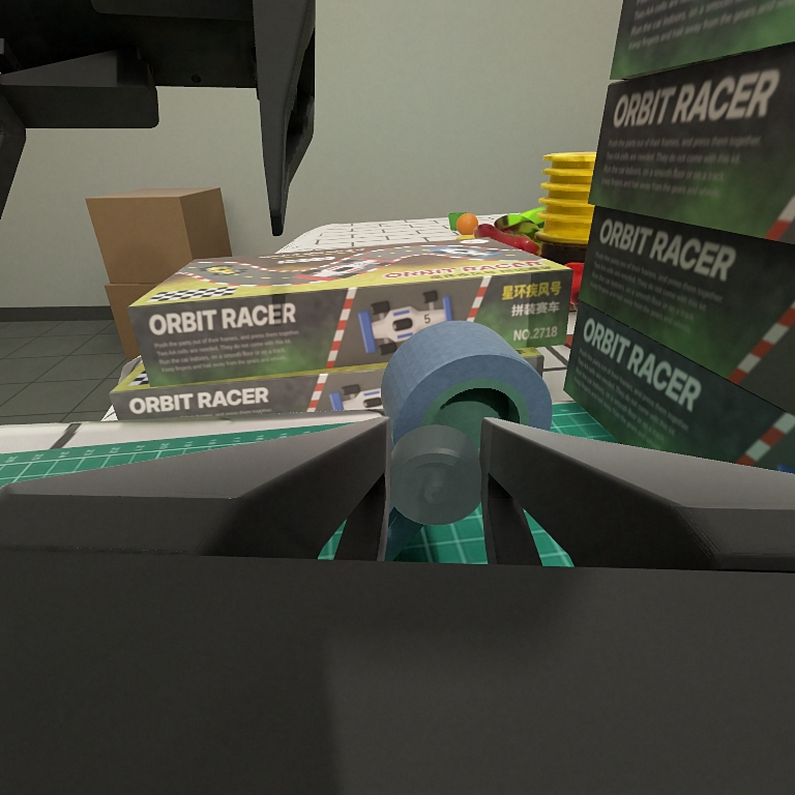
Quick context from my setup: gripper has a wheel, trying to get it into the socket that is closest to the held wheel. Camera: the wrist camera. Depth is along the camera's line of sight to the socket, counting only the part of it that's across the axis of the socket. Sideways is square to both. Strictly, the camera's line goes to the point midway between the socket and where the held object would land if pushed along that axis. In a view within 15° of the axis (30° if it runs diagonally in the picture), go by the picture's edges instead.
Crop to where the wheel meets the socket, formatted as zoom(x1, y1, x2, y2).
zoom(260, 270, 630, 640)
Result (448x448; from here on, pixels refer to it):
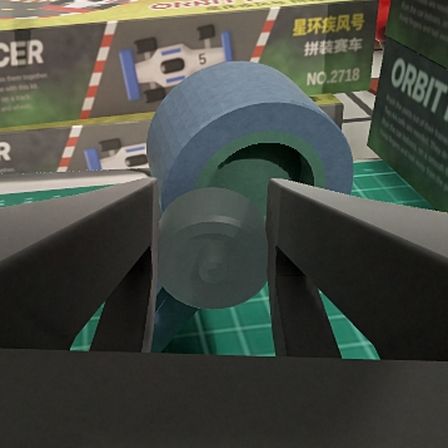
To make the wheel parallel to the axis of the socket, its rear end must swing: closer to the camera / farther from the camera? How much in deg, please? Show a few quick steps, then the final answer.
Leading end at (211, 231)
10 mm back along its center line: (212, 263)
If it were straight, that would be at (224, 263)
The difference has a component of 4.3 px closer to the camera
At about 4.3 px/mm, that's 4.3 / 4.3 = 1.0 mm
Its rear end leans asin(1.0 / 10) = 6° that way, so its leading end points farther from the camera
=> Farther, 6°
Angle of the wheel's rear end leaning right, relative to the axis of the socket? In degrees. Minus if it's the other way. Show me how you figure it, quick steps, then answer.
Leading end at (211, 231)
10 mm back along its center line: (212, 263)
If it were straight, that would be at (224, 263)
The difference has a component of 10.9 px left
At about 5.52 px/mm, that's 10.9 / 5.52 = 2.0 mm
Its rear end leans asin(2.0 / 10) = 12° that way, so its leading end points right
=> -12
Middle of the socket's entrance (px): (260, 193)
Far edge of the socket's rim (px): (278, 233)
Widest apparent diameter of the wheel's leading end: 108 px
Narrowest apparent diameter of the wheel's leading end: 89 px
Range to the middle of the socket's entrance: 12.3 cm
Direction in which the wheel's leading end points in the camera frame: [0.06, -0.45, 0.89]
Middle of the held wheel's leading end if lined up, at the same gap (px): (273, 216)
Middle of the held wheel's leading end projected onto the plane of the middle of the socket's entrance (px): (202, 207)
